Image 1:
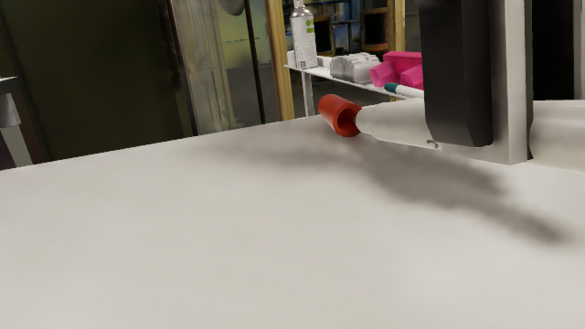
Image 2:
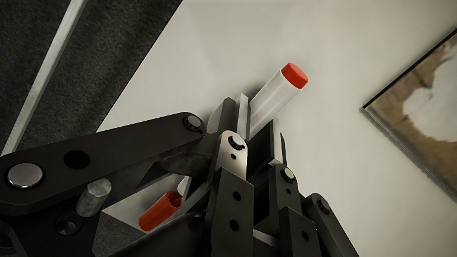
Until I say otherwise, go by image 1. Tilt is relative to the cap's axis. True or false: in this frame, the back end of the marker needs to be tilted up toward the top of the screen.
False
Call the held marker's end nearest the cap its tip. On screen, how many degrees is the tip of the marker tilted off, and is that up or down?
10.0°, down
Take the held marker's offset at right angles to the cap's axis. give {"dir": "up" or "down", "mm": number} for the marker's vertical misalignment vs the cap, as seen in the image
{"dir": "up", "mm": 1.3}
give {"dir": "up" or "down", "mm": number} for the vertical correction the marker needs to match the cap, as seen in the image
{"dir": "down", "mm": 1.3}
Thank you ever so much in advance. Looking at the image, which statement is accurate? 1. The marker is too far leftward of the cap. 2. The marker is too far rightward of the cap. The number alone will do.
2
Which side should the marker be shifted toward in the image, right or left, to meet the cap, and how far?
Left, 0.9 mm
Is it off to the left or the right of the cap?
right
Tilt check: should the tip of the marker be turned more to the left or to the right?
right
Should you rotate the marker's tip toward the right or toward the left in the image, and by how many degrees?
Toward the right, 8.7°
